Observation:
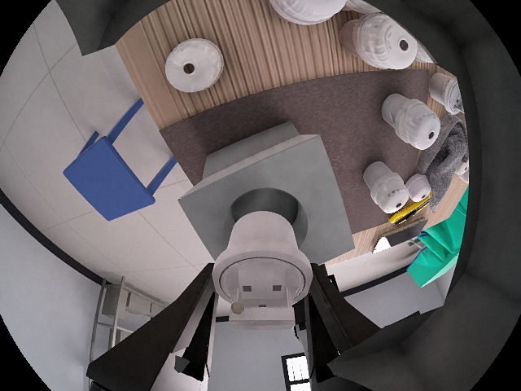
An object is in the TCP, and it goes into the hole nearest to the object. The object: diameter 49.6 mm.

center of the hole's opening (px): (266, 228)
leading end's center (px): (262, 237)
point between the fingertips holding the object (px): (262, 270)
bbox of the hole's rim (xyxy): [224, 188, 308, 262]
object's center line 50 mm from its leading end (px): (262, 306)
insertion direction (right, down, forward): [0.00, -0.29, 0.96]
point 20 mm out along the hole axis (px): (267, 245)
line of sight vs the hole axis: 27°
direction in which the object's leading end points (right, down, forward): [0.01, -0.46, 0.89]
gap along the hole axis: 4.9 mm
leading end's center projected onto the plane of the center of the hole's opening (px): (262, 233)

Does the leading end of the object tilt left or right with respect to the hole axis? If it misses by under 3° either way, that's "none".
none

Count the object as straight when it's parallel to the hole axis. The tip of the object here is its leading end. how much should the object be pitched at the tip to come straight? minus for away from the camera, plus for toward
-10°

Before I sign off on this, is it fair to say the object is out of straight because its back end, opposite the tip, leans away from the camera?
Yes

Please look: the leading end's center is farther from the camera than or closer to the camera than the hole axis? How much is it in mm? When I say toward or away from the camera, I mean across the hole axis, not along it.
farther, 3.2 mm
